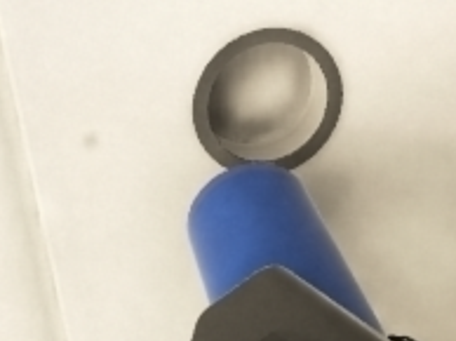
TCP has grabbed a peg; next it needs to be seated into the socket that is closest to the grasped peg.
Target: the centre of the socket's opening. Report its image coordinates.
(269, 103)
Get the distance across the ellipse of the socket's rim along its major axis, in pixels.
127
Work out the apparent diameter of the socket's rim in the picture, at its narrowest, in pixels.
113
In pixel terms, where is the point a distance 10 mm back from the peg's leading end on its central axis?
(267, 261)
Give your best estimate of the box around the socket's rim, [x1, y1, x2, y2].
[208, 42, 329, 162]
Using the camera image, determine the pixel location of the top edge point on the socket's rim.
(268, 42)
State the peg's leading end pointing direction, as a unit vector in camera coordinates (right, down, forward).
[-0.28, -0.36, 0.89]
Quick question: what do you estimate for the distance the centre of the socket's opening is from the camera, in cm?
14.9 cm
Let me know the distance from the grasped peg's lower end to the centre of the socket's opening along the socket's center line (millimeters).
13.8
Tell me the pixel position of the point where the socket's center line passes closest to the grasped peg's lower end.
(302, 140)
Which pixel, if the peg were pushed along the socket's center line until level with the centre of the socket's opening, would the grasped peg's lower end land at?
(220, 174)
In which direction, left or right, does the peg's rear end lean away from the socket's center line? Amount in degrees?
4° left
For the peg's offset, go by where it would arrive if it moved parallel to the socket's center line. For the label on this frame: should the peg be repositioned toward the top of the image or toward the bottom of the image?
Top
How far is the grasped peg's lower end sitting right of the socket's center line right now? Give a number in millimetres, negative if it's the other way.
-7.0
